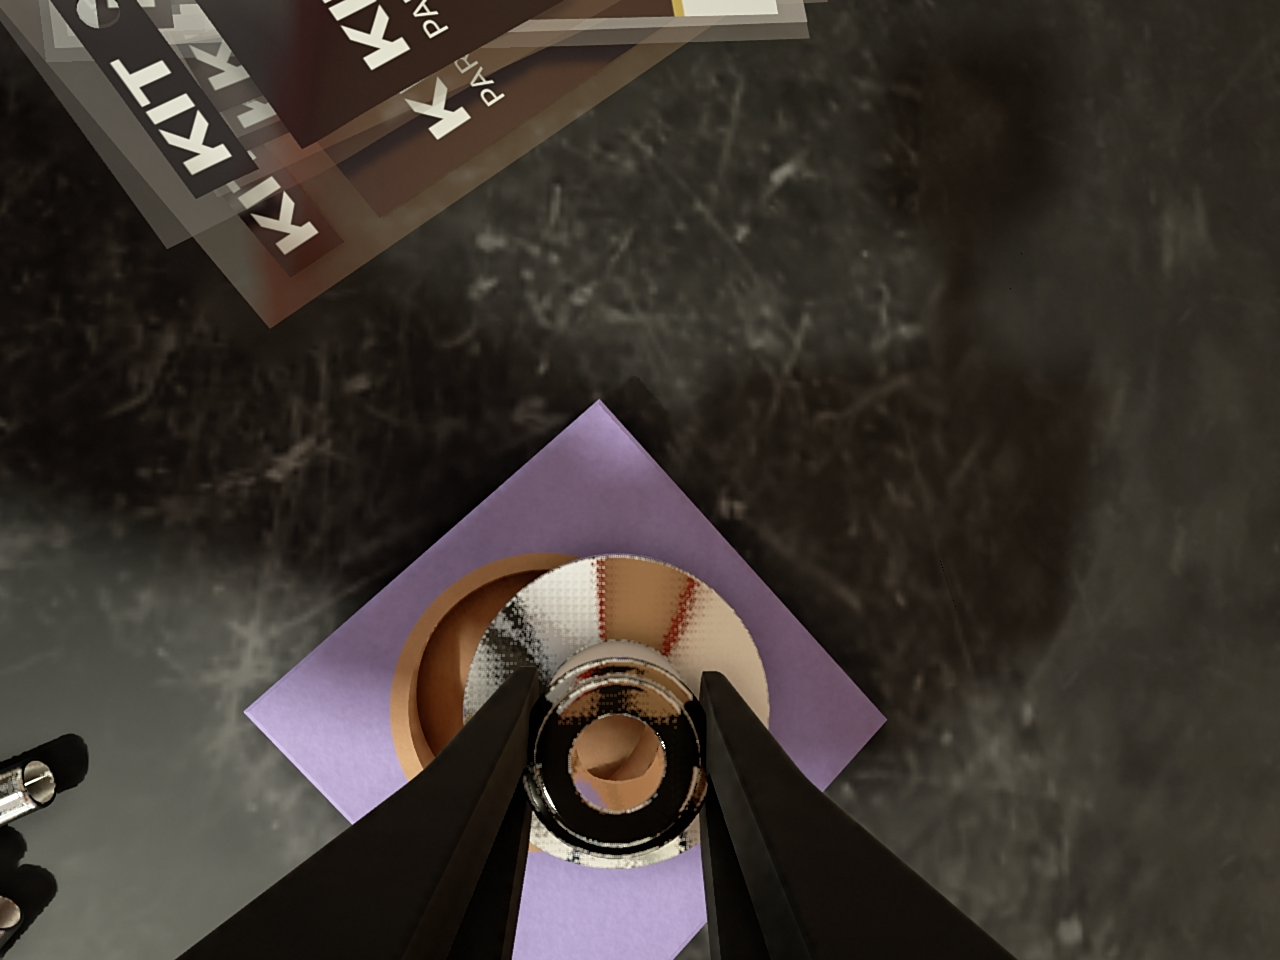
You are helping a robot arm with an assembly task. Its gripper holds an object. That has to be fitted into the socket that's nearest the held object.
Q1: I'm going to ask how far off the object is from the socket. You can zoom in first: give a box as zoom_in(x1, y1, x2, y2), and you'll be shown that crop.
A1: zoom_in(310, 320, 950, 960)
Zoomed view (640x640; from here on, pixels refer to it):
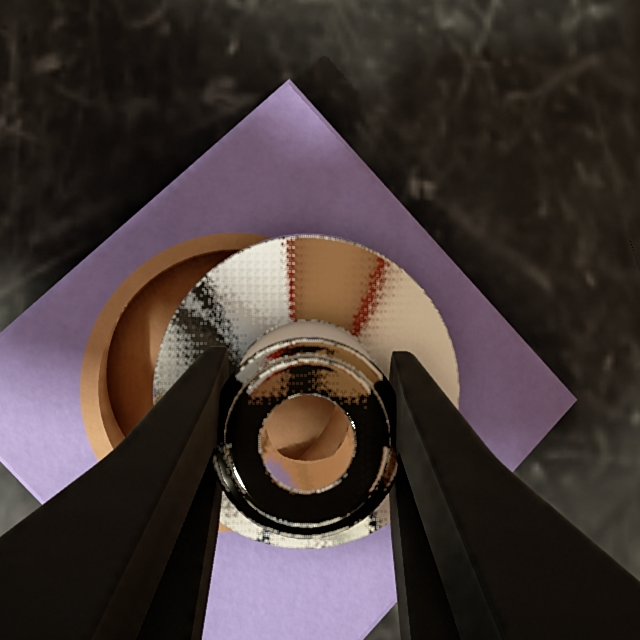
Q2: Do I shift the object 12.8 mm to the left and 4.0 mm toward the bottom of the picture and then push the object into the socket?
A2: No. Tilt the object's rear end 9.3 degrees to the right, pivoting on its leading end. Then make that move, and guide it straight in.
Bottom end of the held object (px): (307, 380)
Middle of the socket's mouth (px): (232, 379)
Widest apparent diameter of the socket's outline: 269 px
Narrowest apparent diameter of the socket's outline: 254 px
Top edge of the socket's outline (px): (234, 249)
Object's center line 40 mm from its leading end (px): (306, 437)
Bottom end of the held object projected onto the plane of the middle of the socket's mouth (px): (289, 358)
